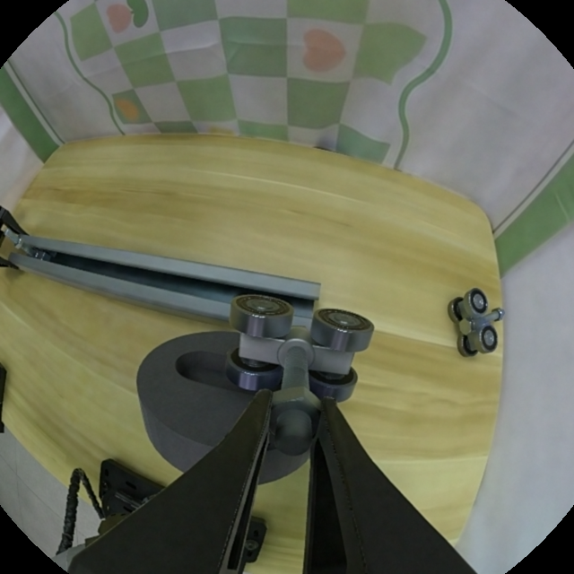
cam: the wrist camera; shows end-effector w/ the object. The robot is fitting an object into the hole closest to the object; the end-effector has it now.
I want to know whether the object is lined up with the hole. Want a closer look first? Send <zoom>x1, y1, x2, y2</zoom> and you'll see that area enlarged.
<zoom>110, 210, 440, 540</zoom>
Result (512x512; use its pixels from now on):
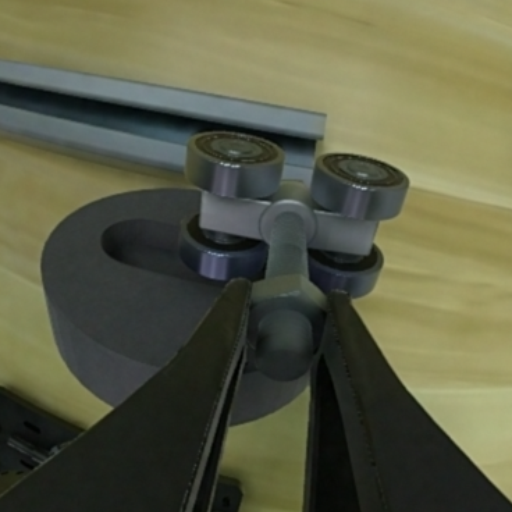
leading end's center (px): (278, 265)
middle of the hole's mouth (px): (195, 253)
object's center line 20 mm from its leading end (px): (287, 222)
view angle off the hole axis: 55 degrees
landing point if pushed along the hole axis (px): (276, 272)

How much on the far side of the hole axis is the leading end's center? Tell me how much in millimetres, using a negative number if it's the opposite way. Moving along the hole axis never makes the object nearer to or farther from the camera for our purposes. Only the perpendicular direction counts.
-4.2
